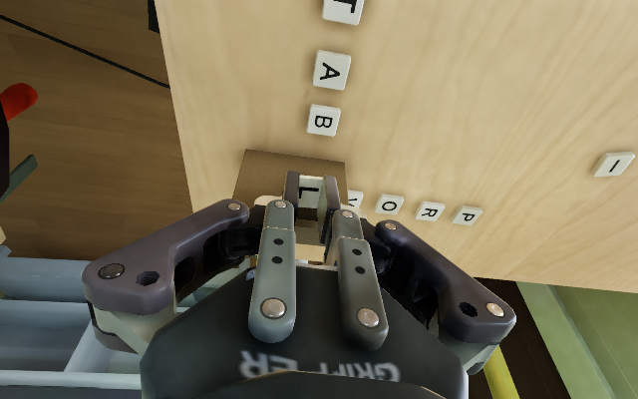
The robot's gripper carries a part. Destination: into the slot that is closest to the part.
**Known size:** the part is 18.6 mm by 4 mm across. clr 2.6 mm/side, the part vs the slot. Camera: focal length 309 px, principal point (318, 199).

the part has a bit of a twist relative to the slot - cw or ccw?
ccw
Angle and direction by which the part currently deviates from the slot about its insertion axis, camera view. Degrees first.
7.4° counterclockwise
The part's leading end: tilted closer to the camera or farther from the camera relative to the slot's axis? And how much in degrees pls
closer, 20.2 deg
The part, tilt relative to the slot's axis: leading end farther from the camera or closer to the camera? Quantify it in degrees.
closer, 20.2 deg
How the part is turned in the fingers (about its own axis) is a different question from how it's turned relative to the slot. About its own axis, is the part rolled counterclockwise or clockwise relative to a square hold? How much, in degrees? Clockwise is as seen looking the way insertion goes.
counterclockwise, 8.1 deg
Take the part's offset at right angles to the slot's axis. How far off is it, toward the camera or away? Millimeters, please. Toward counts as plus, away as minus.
-3.5 mm
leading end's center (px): (305, 206)
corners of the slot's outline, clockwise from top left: (291, 206), (331, 211), (331, 222), (290, 218)
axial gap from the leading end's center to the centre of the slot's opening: 1.9 mm
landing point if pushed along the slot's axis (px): (304, 208)
